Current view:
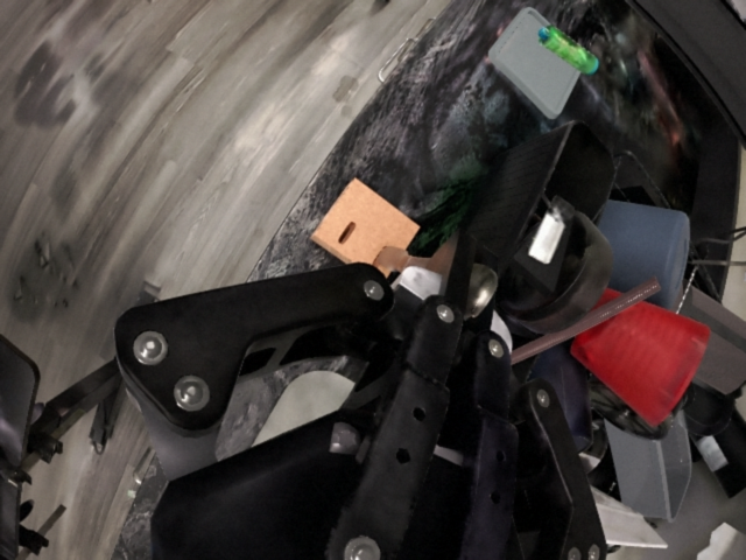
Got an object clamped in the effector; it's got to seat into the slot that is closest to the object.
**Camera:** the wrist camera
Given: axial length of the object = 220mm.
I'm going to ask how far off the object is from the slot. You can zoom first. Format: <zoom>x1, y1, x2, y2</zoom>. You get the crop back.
<zoom>320, 210, 440, 330</zoom>
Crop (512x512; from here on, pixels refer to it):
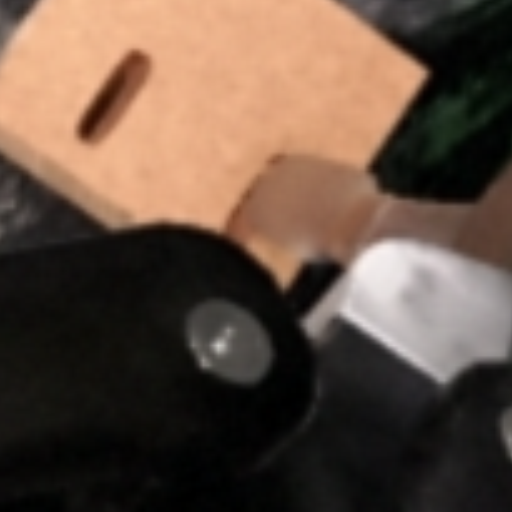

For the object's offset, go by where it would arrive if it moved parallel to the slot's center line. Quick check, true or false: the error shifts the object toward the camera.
True

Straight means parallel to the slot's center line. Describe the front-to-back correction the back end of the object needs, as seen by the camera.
Leaning away from the camera

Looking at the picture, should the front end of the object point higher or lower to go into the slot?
lower

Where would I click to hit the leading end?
(262, 184)

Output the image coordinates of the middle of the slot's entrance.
(259, 200)

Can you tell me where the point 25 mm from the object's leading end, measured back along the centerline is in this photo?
(278, 193)

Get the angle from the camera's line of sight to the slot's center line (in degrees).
17

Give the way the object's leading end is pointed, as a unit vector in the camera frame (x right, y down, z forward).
[-0.09, -0.14, 0.99]

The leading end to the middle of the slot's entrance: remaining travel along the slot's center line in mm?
Hard to tell at this size: about 0 to 25 mm. A closer look would settle it.

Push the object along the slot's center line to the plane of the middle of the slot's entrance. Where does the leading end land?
(246, 185)
